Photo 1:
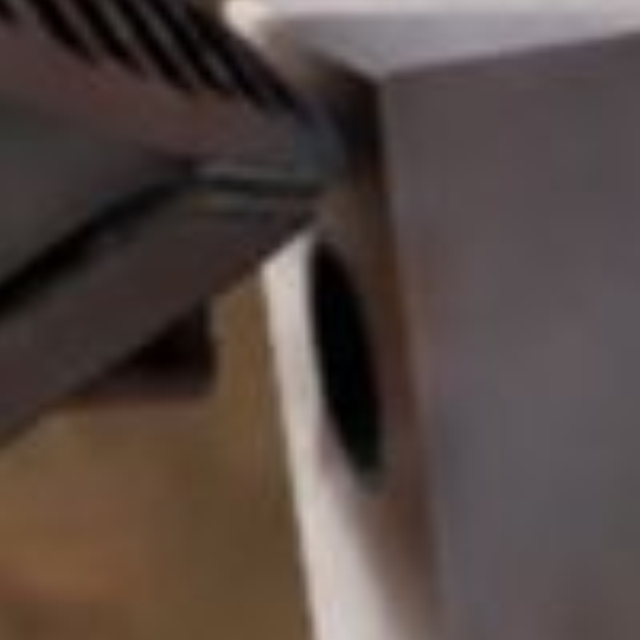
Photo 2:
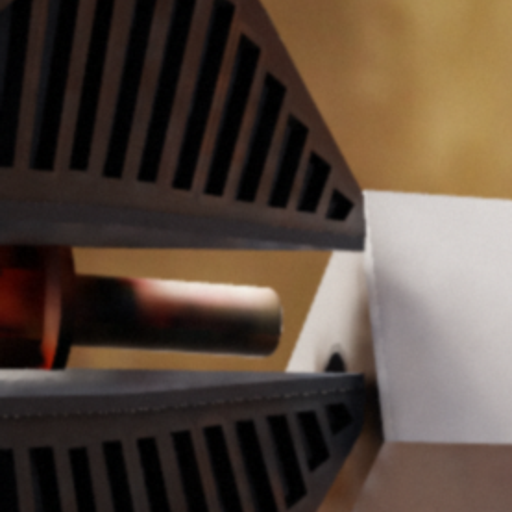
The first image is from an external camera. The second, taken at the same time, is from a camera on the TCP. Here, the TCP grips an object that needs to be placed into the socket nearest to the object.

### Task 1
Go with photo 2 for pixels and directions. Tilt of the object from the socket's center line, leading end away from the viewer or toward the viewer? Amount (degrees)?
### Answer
8° away
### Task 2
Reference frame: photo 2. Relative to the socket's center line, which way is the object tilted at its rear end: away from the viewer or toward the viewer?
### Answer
toward
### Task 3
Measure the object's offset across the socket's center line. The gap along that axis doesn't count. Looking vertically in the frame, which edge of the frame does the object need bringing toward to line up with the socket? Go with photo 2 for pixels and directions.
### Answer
The bottom edge
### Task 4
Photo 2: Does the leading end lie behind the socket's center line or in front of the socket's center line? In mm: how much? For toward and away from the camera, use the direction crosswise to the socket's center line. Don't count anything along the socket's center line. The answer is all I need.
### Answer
4.6 mm behind
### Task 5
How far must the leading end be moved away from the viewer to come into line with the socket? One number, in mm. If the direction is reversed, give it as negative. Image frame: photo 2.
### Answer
-4.6
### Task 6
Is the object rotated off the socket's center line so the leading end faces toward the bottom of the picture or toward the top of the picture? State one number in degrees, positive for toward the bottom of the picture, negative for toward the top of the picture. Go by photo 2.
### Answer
0
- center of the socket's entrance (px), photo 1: (343, 360)
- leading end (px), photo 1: (201, 339)
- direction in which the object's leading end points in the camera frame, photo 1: [0.86, -0.11, 0.50]
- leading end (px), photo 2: (273, 323)
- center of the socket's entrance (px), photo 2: (333, 412)
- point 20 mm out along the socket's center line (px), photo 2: (64, 404)
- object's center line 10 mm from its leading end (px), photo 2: (146, 317)
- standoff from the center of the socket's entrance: 3.9 mm
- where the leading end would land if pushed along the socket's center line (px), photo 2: (322, 325)
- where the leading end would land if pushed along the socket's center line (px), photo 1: (290, 322)
